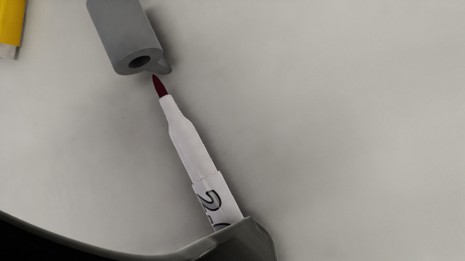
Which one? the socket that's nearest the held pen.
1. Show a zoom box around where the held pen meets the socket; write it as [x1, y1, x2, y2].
[70, 30, 200, 160]
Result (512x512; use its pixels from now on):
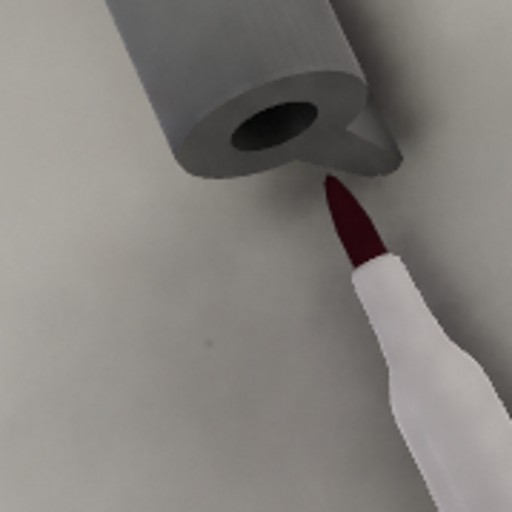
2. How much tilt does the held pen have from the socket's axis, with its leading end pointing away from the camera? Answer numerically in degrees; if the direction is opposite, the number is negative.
-4
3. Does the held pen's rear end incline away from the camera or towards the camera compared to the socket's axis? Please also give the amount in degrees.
Away, 4°
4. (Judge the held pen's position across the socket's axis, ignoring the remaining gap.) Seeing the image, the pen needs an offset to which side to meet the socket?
The left
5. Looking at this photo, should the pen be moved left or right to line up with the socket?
It should be moved left.
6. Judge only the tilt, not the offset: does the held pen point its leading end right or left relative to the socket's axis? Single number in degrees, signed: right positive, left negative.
-2
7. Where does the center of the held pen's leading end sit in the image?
(327, 175)
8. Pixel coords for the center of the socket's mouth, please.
(274, 126)
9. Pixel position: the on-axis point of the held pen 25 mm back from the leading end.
(455, 424)
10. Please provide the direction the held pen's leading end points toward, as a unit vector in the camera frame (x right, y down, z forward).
[-0.46, -0.88, 0.11]
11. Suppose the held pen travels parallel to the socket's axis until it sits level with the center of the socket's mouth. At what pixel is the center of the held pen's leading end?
(301, 118)
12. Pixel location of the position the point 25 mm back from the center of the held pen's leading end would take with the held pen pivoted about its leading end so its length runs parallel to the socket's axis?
(444, 426)
